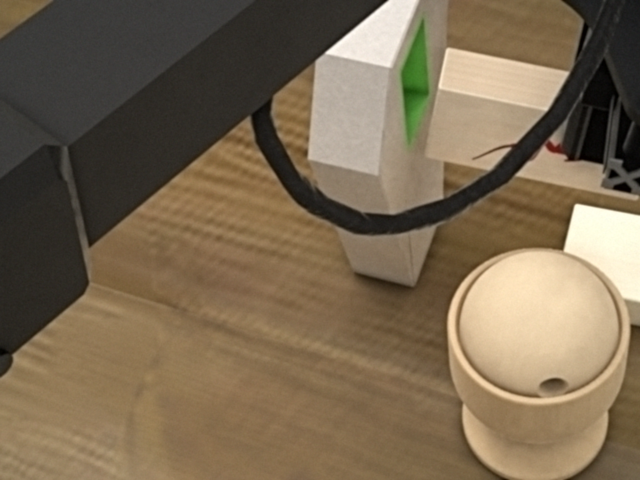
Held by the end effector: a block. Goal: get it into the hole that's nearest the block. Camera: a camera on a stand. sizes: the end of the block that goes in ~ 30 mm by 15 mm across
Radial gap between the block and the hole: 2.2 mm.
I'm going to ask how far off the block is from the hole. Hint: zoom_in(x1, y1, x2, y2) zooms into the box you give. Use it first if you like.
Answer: zoom_in(330, 0, 620, 290)
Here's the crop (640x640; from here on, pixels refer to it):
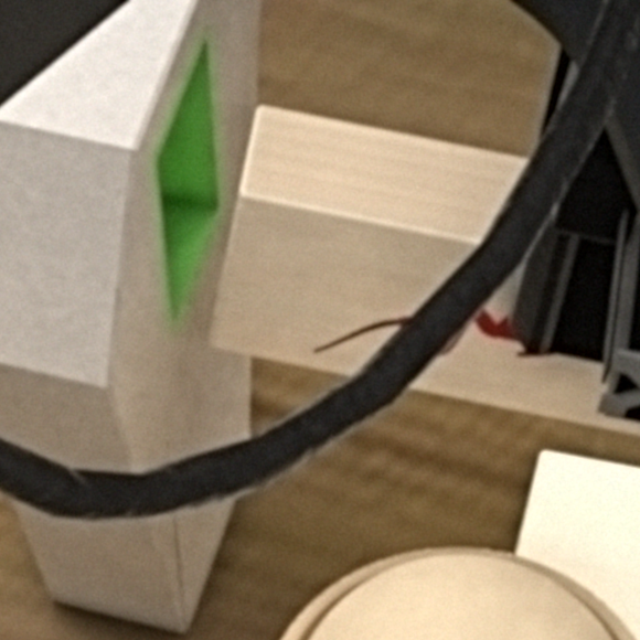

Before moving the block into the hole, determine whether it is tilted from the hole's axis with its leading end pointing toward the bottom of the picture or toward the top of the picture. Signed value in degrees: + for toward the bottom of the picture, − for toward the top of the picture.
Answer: 1

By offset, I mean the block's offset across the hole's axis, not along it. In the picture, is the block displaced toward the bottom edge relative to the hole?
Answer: Yes

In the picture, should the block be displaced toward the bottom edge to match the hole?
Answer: No

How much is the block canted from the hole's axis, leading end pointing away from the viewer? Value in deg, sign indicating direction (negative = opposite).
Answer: -12

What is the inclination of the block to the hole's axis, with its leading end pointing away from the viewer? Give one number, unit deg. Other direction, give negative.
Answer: -12

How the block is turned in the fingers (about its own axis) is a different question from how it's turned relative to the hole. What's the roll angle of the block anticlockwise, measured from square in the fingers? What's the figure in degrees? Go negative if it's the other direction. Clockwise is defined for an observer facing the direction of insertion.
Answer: 0

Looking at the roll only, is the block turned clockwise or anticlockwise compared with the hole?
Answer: Clockwise

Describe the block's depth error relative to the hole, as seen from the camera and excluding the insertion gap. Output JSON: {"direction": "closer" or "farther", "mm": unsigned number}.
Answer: {"direction": "farther", "mm": 3.2}

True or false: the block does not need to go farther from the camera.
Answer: True
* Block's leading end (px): (231, 227)
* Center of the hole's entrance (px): (189, 184)
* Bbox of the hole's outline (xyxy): [156, 36, 219, 326]
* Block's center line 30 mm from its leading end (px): (470, 276)
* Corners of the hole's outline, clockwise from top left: (206, 36), (219, 206), (173, 326), (156, 161)
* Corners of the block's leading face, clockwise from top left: (258, 102), (225, 260), (206, 349), (239, 192)
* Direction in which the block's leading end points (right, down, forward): [-0.98, -0.20, 0.05]
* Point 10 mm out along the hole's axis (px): (267, 201)
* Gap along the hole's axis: 5.7 mm
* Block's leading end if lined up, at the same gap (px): (233, 194)
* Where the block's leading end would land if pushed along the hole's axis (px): (187, 218)
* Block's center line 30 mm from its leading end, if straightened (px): (468, 280)
